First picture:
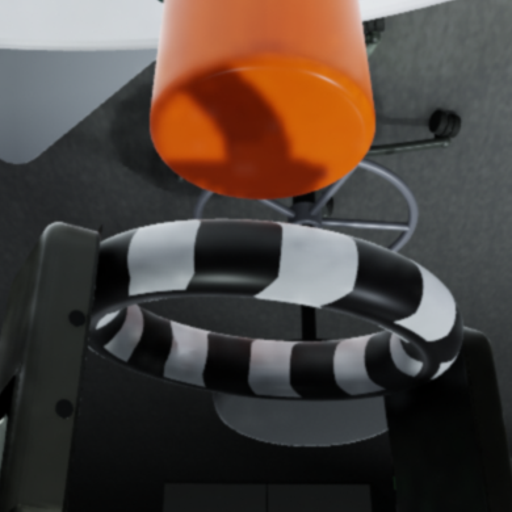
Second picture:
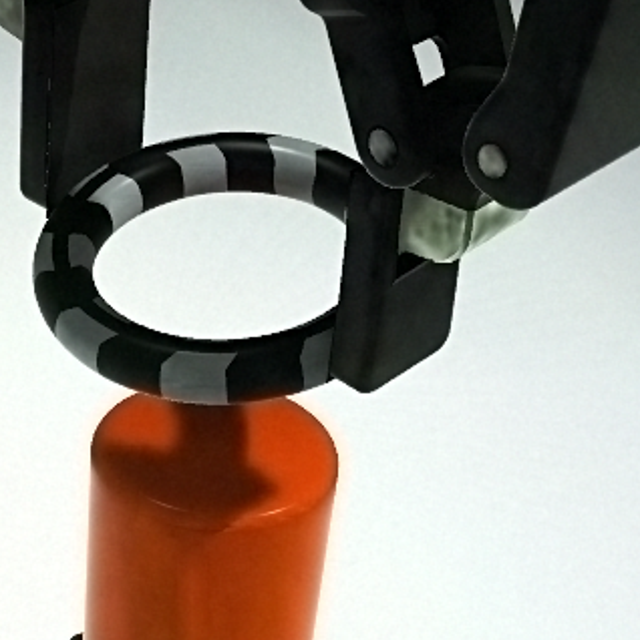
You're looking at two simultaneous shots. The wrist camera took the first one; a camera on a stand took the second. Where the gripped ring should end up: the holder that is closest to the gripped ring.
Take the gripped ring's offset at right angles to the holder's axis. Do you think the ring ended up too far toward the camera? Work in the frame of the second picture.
No
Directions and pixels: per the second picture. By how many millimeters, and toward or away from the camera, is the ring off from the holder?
1 mm away from the camera.
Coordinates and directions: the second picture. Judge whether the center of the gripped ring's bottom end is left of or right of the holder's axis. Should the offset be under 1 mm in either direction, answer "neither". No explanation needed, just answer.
neither
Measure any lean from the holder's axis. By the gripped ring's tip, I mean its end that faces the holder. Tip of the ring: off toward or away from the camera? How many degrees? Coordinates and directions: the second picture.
Away, 8°
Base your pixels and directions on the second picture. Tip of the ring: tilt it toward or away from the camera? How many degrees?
Toward, 8°
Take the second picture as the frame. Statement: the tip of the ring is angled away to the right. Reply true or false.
true
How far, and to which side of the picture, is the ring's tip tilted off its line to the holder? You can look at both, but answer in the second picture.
7° to the right
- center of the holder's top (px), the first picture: (262, 142)
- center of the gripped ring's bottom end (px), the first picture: (261, 288)
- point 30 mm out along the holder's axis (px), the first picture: (263, 294)
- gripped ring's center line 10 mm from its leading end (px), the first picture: (256, 352)
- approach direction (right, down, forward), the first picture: [0.01, -0.75, 0.66]
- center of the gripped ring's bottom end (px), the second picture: (229, 286)
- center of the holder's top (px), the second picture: (216, 440)
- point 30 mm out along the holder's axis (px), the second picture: (231, 286)
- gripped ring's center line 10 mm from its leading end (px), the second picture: (226, 237)
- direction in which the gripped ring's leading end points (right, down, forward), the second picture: [-0.01, 0.73, 0.69]
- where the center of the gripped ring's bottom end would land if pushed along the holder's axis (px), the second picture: (215, 438)
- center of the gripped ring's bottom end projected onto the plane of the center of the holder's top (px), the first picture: (260, 140)
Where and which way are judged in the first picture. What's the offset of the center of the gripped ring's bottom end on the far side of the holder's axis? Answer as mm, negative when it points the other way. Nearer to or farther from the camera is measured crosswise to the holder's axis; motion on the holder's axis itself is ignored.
-1
